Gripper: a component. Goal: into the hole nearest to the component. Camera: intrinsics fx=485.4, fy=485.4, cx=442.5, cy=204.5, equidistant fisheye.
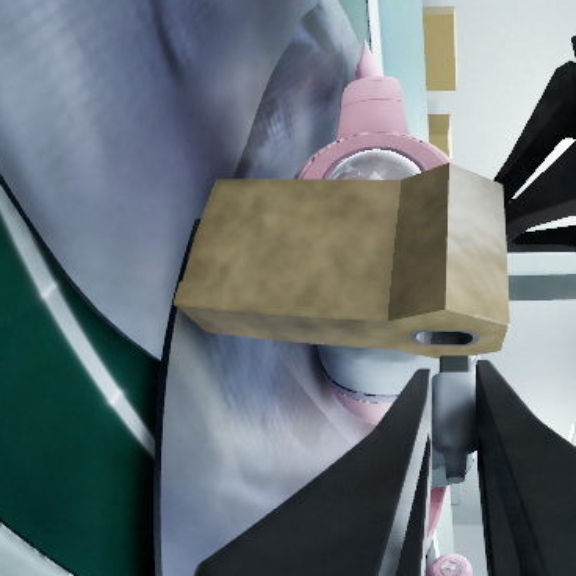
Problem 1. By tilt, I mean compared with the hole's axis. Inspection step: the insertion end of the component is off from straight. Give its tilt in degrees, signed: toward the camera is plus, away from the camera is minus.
-18°
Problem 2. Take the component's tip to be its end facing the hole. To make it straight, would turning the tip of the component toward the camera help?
Yes
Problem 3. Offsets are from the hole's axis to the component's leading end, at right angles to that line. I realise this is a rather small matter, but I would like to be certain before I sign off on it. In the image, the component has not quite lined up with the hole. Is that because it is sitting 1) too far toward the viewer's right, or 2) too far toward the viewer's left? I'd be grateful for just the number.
1
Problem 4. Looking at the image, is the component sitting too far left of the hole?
No
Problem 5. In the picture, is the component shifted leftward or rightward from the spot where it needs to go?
It's shifted rightward.
